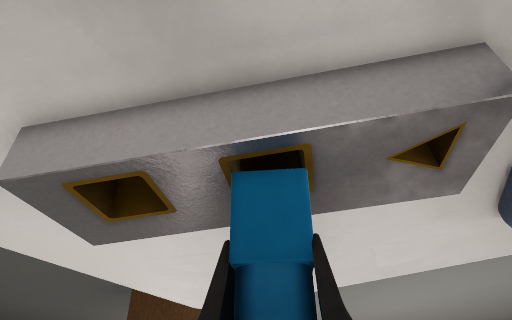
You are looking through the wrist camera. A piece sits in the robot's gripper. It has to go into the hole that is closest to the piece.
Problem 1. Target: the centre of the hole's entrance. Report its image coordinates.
(269, 176)
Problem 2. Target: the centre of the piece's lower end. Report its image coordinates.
(270, 187)
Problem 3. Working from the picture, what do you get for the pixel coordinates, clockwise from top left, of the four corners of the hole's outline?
(226, 161), (303, 148), (306, 189), (242, 199)
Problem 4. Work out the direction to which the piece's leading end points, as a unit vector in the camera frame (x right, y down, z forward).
[-0.01, -0.84, 0.54]
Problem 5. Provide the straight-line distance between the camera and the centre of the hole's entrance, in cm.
14.9 cm
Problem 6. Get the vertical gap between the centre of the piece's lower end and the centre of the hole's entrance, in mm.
5.7 mm
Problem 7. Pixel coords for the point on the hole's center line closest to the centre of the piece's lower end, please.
(271, 186)
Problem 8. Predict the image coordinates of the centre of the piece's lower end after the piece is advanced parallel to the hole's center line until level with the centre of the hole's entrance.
(269, 177)
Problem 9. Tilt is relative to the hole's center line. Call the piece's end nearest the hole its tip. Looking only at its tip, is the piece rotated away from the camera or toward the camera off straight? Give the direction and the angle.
Toward the camera, 4.3°
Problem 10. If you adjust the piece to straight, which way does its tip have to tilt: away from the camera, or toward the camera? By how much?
Away from the camera, 4.3 degrees
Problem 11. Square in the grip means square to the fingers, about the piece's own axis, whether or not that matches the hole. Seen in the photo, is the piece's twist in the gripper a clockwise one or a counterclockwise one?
It's a clockwise twist.
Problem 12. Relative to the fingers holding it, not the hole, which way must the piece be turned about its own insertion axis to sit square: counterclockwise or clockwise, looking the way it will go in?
Counterclockwise
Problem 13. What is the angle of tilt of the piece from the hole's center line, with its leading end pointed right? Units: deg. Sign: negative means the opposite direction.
4.0
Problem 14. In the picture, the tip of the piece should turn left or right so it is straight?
left
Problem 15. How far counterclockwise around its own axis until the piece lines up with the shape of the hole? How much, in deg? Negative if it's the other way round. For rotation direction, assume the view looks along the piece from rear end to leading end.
4.1
